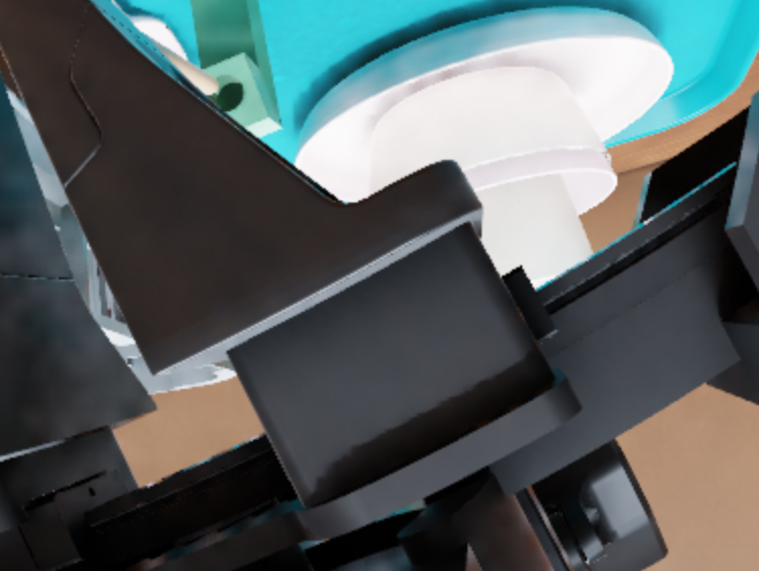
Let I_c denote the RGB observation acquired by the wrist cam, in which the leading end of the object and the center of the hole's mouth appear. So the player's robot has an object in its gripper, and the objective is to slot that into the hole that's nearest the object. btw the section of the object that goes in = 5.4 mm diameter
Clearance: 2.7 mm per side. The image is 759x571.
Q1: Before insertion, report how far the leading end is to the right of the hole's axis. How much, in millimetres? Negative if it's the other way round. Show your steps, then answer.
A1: Leading end at (210, 86), hole at (225, 93)
Gap along the axis ≈ 11.9 mm
Pushed straight in, it lands at (219, 92)
Its miss has a component of 6.4 px to the left
Scale that way ≈ 3.41 px/mm
Offset = 6.4 / 3.41 = 1.9 mm
So: -1.9
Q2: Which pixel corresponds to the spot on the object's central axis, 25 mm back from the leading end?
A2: (189, 74)
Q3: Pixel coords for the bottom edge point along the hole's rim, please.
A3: (225, 111)
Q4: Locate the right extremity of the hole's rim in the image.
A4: (244, 92)
